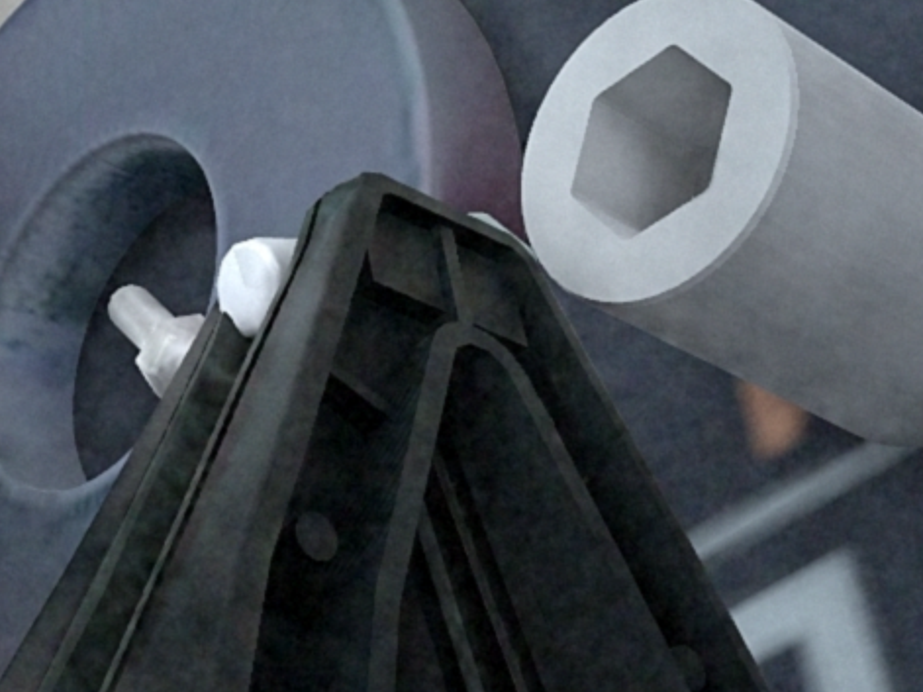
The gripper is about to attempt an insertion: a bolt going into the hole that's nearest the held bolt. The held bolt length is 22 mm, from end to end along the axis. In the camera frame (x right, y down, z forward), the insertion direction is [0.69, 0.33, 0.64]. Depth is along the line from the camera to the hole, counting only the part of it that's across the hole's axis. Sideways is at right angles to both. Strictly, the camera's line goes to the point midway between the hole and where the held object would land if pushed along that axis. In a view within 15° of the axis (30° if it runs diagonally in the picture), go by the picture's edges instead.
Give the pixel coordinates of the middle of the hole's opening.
(649, 141)

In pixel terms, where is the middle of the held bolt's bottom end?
(495, 288)

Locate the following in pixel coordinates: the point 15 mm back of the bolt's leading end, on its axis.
(325, 289)

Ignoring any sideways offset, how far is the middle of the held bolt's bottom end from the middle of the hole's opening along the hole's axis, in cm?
1.07 cm

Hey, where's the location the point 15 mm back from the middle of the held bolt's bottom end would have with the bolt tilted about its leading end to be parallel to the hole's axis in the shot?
(335, 212)

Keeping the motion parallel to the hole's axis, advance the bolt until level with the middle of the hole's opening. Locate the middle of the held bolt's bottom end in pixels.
(598, 337)

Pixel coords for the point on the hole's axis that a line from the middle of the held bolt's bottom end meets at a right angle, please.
(550, 84)

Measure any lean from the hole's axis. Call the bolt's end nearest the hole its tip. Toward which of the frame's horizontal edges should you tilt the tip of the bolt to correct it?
Toward the bottom edge

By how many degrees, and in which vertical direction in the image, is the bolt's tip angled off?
17° up

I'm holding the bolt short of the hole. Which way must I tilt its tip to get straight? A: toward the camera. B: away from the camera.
A

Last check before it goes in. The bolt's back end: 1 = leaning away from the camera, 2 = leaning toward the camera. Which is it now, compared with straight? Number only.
2

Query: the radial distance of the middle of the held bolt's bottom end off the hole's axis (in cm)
1.44 cm
